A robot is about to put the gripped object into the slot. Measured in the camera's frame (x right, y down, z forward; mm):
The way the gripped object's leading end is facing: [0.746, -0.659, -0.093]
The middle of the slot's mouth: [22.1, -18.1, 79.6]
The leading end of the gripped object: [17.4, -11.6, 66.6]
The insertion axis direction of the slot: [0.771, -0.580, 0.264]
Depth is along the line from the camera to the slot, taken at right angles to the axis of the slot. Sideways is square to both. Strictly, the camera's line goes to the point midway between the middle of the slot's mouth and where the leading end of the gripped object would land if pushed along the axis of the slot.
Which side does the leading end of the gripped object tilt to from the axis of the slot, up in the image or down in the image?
Up
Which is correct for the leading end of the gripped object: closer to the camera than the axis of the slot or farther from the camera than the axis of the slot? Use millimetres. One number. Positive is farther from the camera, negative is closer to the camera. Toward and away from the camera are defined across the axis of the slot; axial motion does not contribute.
-10.5
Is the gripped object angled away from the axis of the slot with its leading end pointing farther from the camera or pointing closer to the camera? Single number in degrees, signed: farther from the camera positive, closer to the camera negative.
-21
